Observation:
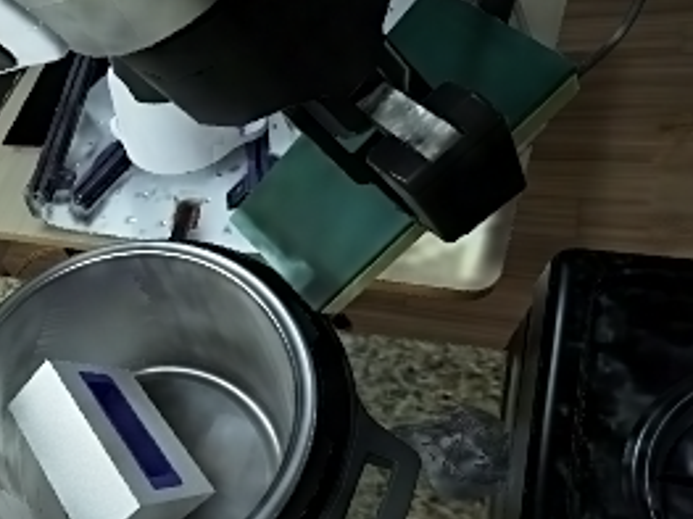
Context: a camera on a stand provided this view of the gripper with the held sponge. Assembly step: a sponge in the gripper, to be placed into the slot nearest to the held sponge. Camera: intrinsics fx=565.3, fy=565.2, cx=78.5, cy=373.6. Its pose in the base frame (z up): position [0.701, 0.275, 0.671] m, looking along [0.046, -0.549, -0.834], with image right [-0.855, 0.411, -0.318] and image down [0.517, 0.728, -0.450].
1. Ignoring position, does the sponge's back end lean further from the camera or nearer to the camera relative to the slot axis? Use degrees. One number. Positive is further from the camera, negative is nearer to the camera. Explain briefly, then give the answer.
If it were straight, the sponge would be seen about 85° from end-on
It's seen about 80° from end-on
Its back end leans 85 - 80 = 5° nearer to the camera, so its leading end points further from the camera
Answer: -5
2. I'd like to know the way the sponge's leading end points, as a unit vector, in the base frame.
[0.84, -0.03, -0.55]
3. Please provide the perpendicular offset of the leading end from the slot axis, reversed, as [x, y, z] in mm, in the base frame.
[-0.5, 4.8, -0.9]
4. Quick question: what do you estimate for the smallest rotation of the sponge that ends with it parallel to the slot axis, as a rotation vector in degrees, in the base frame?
[1, -5, 1]
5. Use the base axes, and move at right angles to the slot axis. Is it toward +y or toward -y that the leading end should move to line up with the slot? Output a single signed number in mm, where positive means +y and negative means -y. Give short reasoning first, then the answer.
Move toward the bottom of the picture ≈ 4.7 mm, along [-0.24, 0.87, -0.44]
Move further from the camera ≈ -1.4 mm, along [-0.41, -0.50, -0.76]
y: 4.7 × 0.87 + -1.4 × -0.5 = 4.8 mm
Answer: 4.8
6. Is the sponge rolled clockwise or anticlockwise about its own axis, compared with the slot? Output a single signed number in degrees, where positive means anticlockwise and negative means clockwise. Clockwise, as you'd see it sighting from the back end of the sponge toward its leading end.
-1
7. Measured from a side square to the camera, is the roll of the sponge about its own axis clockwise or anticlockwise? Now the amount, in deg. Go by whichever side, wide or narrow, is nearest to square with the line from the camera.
clockwise, 25°
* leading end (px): (279, 267)
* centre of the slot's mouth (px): (129, 426)
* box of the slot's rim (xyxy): [86, 380, 174, 477]
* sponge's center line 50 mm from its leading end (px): (356, 187)
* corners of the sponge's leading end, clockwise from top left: (226, 218), (249, 228), (334, 317), (314, 312)
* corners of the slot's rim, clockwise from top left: (86, 380), (113, 383), (174, 474), (149, 477)
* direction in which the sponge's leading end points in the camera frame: [-0.55, 0.66, 0.51]
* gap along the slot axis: 126.6 mm
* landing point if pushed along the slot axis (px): (125, 420)
